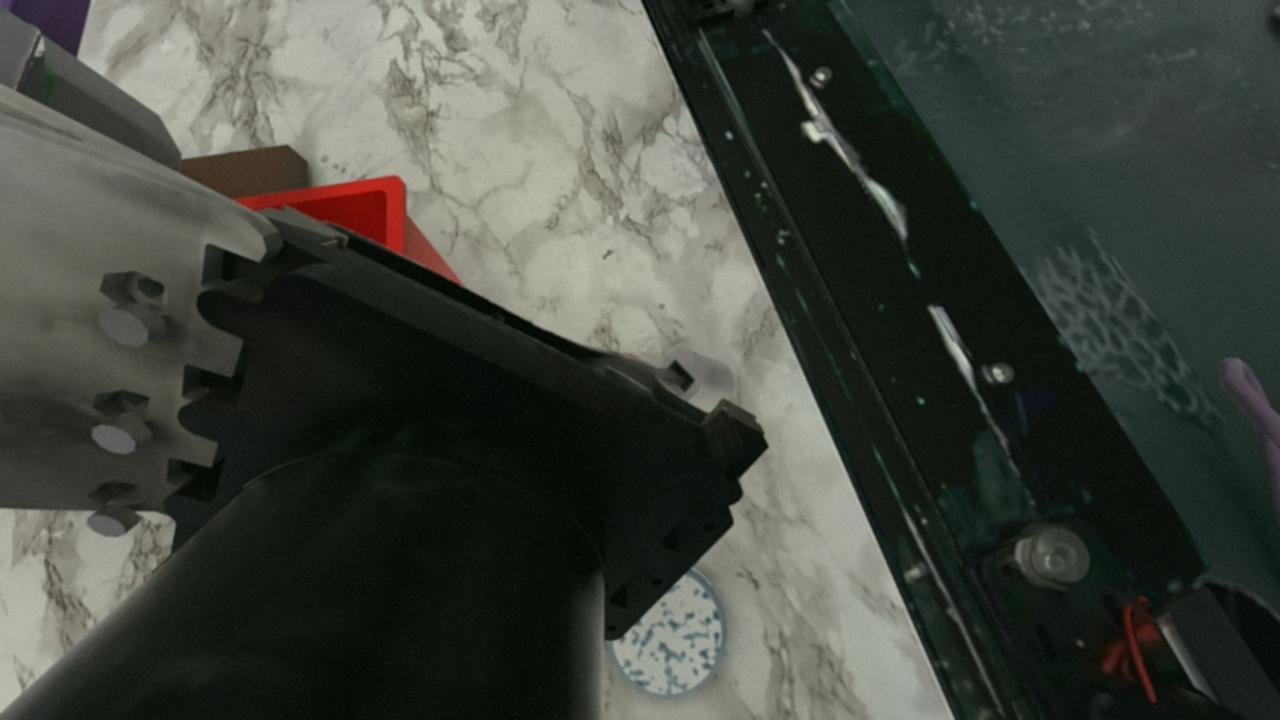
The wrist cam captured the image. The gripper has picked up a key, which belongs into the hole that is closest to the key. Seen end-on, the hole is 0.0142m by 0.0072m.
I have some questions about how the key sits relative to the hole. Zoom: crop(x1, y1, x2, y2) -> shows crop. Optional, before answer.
crop(630, 330, 730, 430)
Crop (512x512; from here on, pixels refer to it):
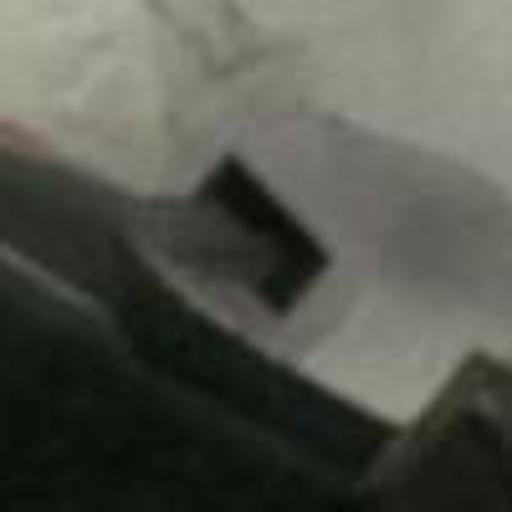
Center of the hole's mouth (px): (255, 233)
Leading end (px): (243, 238)
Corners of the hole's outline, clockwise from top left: (234, 160), (323, 254), (276, 308), (190, 213)
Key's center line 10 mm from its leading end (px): (189, 239)
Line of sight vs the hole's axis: 31°
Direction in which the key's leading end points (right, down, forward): [0.59, 0.03, 0.81]
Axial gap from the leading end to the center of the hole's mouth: 1.5 mm
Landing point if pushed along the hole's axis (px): (251, 240)
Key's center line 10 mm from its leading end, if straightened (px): (190, 225)
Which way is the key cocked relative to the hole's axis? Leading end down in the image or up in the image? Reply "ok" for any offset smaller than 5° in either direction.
Up
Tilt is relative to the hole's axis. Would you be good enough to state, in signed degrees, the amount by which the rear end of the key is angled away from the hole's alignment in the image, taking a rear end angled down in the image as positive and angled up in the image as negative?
+8°
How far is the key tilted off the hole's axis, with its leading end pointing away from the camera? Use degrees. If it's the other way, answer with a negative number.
2
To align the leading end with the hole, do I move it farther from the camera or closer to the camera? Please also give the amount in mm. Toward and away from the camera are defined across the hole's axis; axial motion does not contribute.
Closer, 0.2 mm
